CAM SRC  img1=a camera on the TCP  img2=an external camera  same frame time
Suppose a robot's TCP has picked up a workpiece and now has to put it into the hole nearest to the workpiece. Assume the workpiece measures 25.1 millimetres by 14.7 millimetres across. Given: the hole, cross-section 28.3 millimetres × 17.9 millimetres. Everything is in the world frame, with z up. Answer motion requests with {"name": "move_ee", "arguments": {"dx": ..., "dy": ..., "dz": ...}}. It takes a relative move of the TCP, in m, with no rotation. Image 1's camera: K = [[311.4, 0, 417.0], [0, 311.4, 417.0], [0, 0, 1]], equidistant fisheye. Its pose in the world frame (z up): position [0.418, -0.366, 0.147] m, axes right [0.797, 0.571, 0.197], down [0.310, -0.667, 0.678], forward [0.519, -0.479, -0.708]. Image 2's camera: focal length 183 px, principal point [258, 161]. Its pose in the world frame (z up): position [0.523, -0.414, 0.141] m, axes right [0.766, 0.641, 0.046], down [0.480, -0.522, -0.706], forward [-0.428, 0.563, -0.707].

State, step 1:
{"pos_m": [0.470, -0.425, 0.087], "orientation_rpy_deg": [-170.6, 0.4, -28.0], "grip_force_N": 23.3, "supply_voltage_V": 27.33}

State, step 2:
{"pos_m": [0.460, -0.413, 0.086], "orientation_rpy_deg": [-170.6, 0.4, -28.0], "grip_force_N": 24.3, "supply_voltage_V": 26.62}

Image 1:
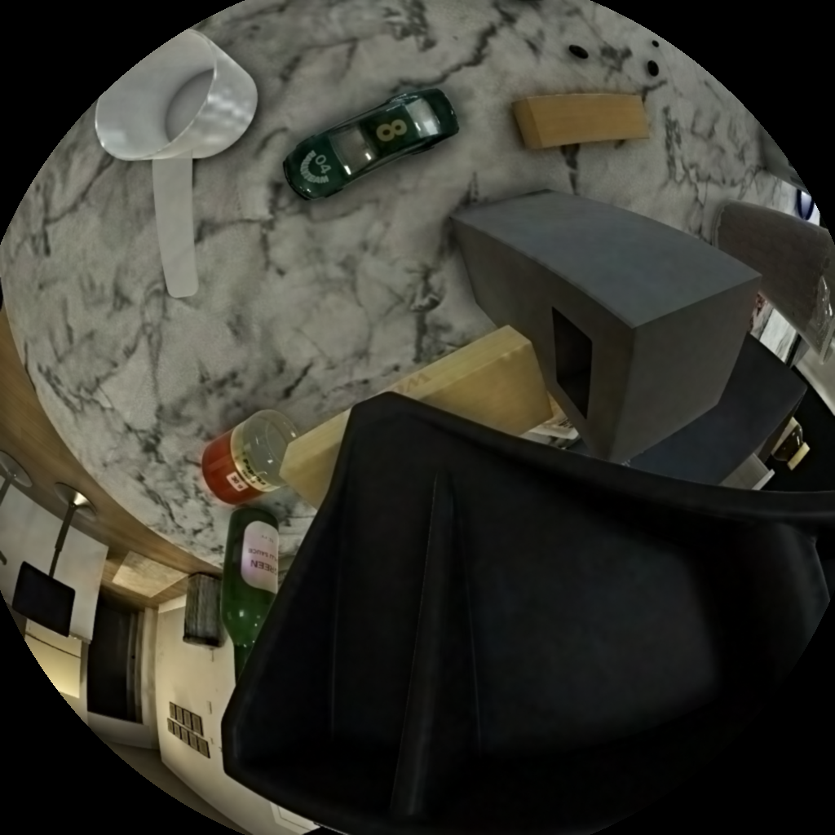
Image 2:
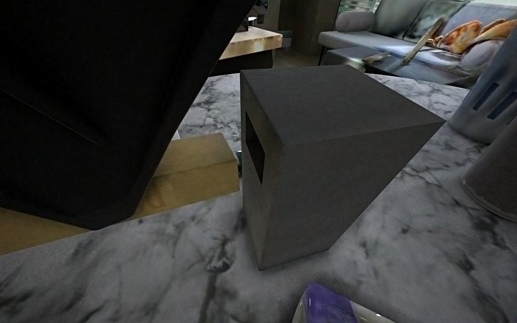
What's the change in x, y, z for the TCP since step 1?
[-0.010, 0.012, -0.001]
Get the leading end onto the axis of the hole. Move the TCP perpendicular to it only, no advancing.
{"name": "move_ee", "arguments": {"dx": -0.001, "dy": 0.000, "dz": 0.004}}
